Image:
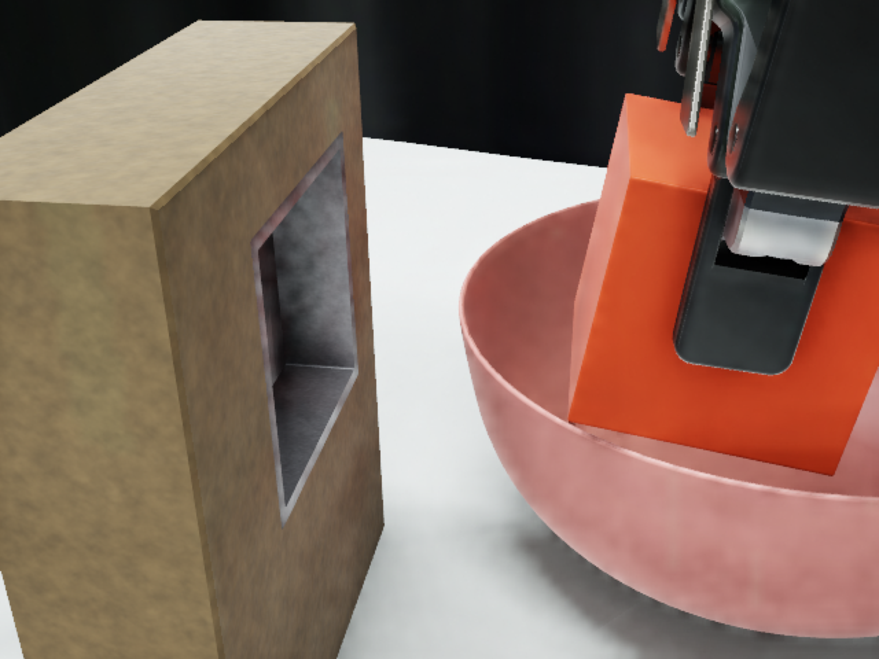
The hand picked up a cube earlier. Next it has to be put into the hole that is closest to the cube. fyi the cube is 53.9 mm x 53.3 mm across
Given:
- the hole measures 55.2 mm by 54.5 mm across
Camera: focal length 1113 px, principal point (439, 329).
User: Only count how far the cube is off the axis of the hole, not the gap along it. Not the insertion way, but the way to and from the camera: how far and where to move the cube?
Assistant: 17 mm closer to the camera
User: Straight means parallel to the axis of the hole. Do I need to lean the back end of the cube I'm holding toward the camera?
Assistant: Yes.
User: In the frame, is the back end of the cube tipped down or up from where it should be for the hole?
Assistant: down
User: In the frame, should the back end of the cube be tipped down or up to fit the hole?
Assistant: up
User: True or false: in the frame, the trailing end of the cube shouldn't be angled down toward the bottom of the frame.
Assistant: True
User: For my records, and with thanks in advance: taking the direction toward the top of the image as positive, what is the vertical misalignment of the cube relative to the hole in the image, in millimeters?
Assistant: +18 mm
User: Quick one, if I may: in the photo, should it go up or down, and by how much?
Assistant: Down, 18 mm
